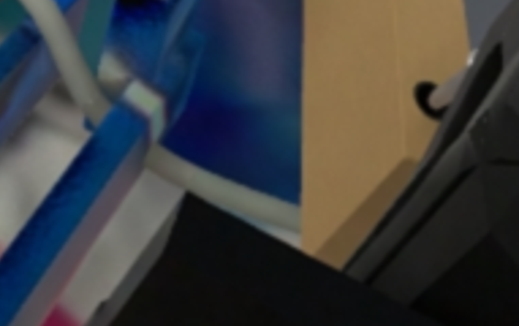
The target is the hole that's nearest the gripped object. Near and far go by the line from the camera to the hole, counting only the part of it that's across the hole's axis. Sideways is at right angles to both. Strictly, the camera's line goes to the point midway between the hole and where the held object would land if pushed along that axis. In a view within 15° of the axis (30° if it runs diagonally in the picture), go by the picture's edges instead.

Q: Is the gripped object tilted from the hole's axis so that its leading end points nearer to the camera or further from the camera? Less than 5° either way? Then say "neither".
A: Further
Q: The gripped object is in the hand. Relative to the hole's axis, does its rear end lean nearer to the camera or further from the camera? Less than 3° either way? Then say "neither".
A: Nearer
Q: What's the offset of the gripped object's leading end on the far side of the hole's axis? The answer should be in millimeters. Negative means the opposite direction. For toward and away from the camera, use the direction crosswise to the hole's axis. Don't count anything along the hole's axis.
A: -3.1
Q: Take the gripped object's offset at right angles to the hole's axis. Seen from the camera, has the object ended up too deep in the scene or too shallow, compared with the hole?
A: Too shallow
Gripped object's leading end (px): [433, 102]
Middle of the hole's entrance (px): [433, 101]
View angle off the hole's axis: 50°
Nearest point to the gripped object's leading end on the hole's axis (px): [439, 94]
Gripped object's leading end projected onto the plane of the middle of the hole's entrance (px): [426, 109]
